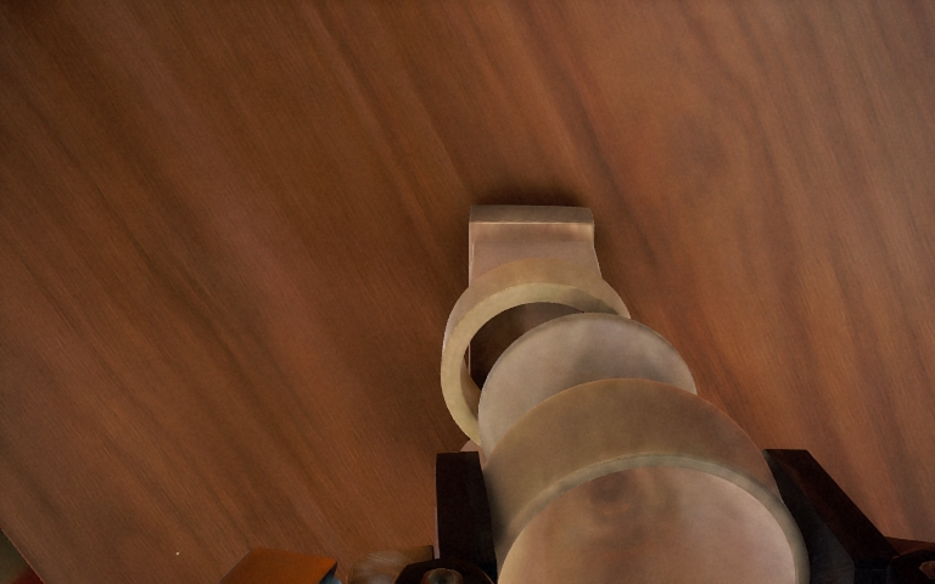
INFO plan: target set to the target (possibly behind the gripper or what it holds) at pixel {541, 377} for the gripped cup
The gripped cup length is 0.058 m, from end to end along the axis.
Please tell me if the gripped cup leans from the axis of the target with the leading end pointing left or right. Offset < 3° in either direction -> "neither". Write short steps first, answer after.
Leading end at [585, 410]
50 mm back along its center line: [636, 567]
If it were straight, that would be at [613, 573]
The difference has a component of 24.3 px right
At about 6.87 px/mm, that's 24.3 / 6.87 = 3.5 mm
Its back end leans asin(3.5 / 50) = 4° that way, so its leading end points left
=> left
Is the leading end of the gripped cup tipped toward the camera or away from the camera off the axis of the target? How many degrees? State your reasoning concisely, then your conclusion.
Leading end at [585, 410]
50 mm back along its center line: [636, 567]
If it were straight, that would be at [613, 573]
The difference has a component of 2.8 px toward the camera
At about 5.64 px/mm, that's 2.8 / 5.64 = 0.5 mm
Its back end leans asin(0.5 / 50) = 1° that way, so its leading end points away from the camera
=> away, 1°
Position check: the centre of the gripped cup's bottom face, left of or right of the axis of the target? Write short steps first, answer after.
Leading end at [585, 410], target at [541, 377]
Gap along the axis ≈ 9.3 mm
Pushed straight on, it lands at [582, 388]
Its miss has a component of 38.6 px right
Scale that way ≈ 5.03 px/mm
Offset = 38.6 / 5.03 = 7.7 mm
=> right
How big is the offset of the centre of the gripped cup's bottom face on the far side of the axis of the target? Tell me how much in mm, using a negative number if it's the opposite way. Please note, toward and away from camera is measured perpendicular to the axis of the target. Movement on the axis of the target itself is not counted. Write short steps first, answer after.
Leading end at [585, 410], target at [541, 377]
Gap along the axis ≈ 9.3 mm
Pushed straight on, it lands at [582, 388]
Its miss has a component of 15.1 px away from the camera
Scale that way ≈ 4.48 px/mm
Offset = 15.1 / 4.48 = 3.4 mm
=> 3.4
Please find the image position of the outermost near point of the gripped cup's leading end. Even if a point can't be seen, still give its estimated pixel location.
[573, 311]
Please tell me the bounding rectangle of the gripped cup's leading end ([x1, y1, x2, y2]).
[478, 310, 693, 503]
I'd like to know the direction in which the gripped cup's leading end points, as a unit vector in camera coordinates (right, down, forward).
[-0.04, -0.35, 0.93]
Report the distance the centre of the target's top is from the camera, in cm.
20.7 cm
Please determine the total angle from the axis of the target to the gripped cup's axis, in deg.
4°
